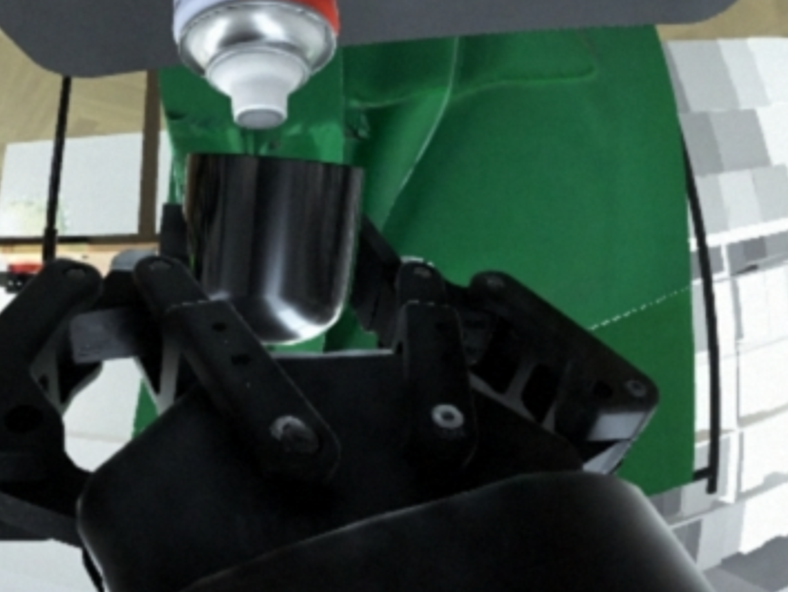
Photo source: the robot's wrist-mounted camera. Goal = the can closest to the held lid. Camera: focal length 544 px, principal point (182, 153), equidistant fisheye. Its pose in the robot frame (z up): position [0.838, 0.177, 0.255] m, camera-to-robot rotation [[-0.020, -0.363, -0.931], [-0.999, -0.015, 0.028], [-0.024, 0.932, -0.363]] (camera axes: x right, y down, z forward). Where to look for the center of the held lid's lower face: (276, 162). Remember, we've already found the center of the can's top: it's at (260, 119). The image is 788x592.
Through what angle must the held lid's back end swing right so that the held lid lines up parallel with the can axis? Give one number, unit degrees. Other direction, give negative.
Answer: 7

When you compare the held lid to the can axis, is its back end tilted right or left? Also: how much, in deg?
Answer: left, 7°

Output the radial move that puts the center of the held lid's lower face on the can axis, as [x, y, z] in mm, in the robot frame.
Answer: [6.2, 5.3, 0.0]

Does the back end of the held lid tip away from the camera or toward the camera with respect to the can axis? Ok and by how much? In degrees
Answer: away, 17°

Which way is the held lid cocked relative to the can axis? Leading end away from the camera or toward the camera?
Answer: toward

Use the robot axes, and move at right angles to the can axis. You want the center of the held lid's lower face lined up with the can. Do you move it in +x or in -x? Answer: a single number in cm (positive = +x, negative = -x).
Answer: 0.62

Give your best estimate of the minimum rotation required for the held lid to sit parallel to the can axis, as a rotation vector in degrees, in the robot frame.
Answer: [5, 18, 0]

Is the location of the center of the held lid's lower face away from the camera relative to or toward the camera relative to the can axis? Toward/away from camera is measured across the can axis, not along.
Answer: away

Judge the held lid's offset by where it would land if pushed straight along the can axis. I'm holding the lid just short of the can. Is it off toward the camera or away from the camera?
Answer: It's off away from the camera.

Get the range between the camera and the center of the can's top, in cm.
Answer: 16.0 cm

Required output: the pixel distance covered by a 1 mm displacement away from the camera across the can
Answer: 1.4

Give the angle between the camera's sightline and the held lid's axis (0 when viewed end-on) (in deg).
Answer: 87°

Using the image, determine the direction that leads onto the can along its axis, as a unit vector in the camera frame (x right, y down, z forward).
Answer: [0.02, -0.93, 0.36]

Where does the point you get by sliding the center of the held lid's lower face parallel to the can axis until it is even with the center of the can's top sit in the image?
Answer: (275, 128)

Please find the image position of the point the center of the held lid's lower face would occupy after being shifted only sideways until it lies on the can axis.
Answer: (261, 154)
